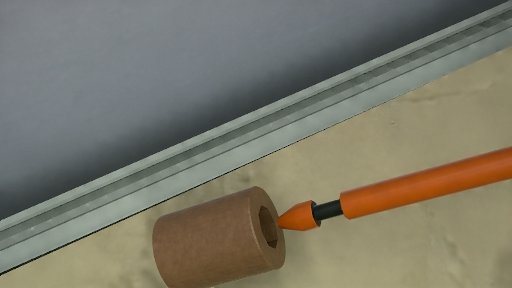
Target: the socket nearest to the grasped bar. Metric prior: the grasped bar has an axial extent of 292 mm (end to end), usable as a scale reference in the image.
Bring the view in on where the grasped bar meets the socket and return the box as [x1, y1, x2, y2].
[240, 168, 360, 288]
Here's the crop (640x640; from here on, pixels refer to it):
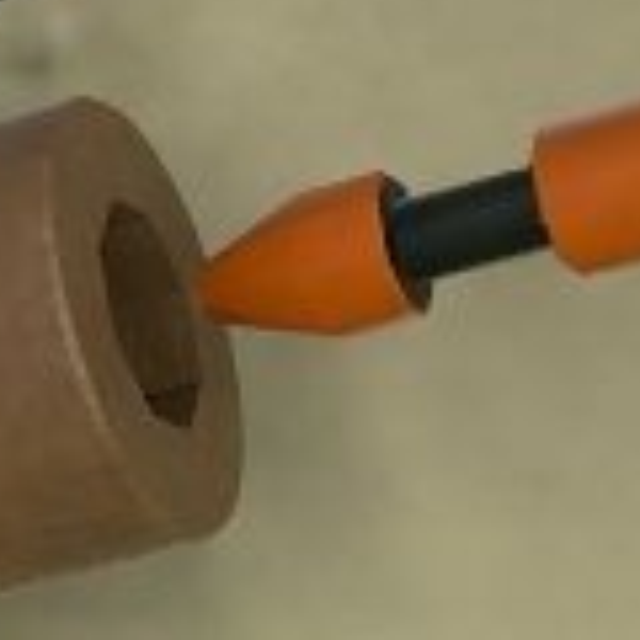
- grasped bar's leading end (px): (206, 295)
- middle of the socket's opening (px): (151, 314)
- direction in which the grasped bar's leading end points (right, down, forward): [-0.89, 0.28, 0.35]
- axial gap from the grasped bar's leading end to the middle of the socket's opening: 4 mm
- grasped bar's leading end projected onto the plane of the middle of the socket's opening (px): (152, 311)
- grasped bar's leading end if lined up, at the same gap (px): (205, 298)
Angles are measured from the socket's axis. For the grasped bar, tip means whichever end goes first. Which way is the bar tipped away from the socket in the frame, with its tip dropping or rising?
rising
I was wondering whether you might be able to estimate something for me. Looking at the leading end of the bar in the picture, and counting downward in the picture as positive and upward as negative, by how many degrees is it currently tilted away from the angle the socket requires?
-2°
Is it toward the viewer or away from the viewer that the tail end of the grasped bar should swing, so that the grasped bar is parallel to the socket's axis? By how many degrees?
away, 2°
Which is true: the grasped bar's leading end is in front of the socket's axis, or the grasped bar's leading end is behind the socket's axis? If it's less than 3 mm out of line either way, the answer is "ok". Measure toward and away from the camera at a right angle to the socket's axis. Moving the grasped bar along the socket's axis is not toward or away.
ok
